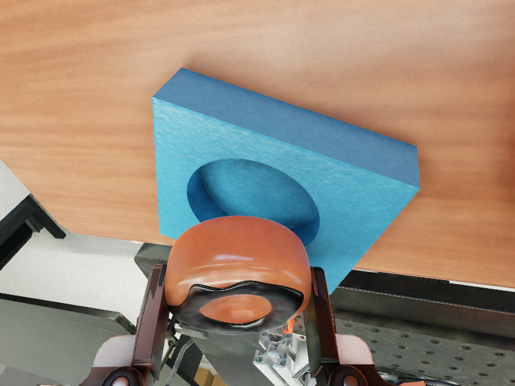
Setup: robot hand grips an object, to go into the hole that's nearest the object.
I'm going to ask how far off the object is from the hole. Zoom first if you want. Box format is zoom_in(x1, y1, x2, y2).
zoom_in(120, 146, 360, 386)
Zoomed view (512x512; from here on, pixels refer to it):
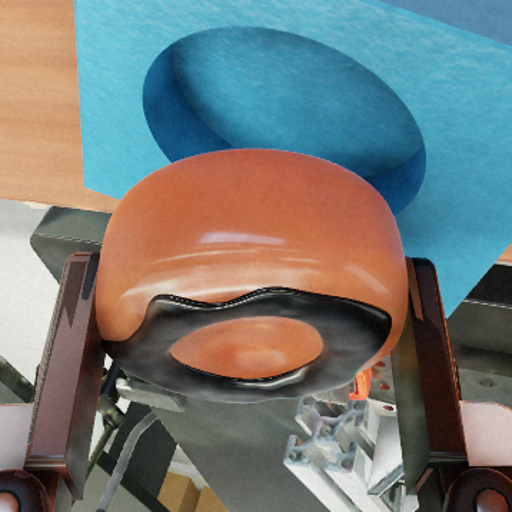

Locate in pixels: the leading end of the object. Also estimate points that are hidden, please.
[254, 233]

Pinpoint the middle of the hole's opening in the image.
[278, 142]

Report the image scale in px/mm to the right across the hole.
4.8

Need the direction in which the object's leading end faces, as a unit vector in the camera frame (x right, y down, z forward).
[-0.03, -0.72, 0.70]

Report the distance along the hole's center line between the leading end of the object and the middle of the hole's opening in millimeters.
14 mm

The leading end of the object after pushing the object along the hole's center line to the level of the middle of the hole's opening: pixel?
[274, 180]

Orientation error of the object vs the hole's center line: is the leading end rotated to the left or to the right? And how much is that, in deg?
17° left

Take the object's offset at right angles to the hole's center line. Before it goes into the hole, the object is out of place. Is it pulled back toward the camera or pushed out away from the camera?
Pushed out
